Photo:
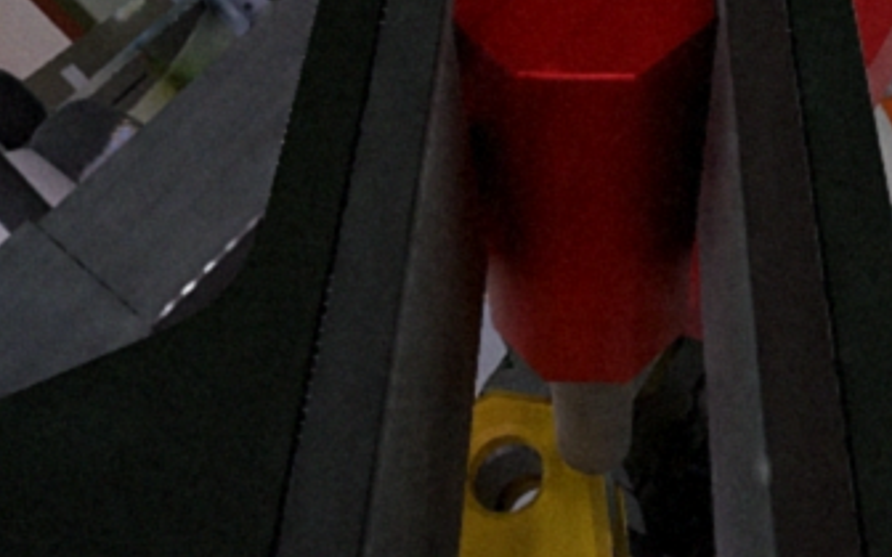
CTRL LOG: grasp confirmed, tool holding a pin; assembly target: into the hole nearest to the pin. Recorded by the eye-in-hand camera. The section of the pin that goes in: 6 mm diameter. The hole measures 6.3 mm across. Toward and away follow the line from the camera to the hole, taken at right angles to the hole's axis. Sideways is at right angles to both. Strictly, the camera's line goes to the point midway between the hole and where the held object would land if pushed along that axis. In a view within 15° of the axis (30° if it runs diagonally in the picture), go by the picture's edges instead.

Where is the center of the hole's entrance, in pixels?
(504, 471)
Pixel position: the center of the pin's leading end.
(593, 449)
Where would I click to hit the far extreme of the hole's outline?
(487, 438)
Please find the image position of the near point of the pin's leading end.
(609, 478)
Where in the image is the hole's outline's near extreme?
(521, 504)
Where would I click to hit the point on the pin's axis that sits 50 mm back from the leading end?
(583, 57)
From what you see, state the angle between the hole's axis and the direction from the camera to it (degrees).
24°
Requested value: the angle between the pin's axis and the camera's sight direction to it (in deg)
21°
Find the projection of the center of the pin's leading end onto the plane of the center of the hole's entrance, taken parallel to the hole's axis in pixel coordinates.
(599, 460)
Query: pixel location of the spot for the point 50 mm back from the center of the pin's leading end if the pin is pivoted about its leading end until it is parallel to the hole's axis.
(428, 73)
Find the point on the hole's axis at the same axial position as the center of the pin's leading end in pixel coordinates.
(497, 459)
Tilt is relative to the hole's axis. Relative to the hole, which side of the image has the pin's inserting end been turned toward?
Left
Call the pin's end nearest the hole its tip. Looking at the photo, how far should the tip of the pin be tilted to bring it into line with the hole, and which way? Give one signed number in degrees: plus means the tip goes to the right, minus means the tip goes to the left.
8°
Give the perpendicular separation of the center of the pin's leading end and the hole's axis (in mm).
8.0 mm
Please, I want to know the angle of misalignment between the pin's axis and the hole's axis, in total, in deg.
9°
